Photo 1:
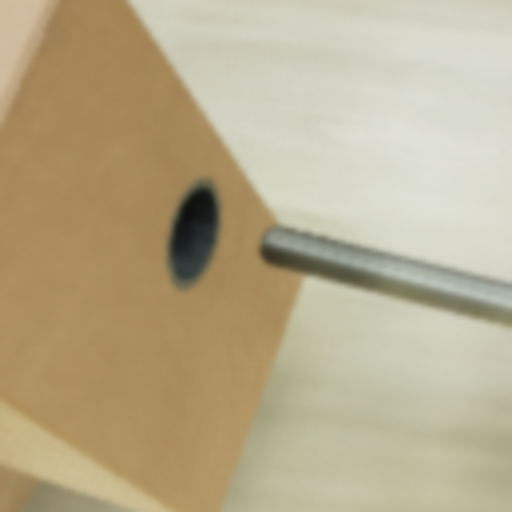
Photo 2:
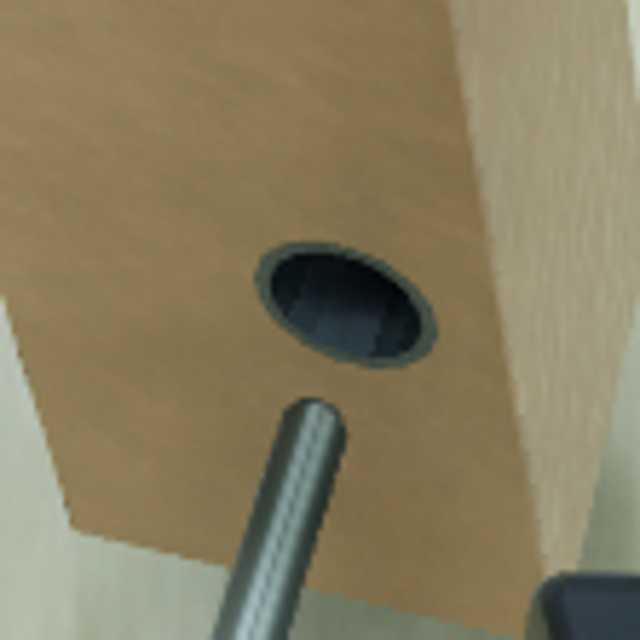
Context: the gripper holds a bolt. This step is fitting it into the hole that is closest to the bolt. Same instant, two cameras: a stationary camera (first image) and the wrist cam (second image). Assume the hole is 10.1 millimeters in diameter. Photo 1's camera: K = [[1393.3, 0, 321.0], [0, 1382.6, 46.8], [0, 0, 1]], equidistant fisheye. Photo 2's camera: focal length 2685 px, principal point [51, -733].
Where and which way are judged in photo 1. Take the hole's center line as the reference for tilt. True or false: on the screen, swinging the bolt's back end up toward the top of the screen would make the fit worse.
False
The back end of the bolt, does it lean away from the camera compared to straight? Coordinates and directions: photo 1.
Yes
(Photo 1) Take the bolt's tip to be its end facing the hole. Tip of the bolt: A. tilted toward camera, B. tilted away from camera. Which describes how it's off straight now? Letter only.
A
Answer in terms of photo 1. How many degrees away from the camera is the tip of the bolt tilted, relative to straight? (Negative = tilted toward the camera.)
-4°
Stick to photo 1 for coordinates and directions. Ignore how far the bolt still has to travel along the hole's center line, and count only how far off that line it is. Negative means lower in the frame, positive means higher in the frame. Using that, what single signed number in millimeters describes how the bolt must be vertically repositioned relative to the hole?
-0.8 mm
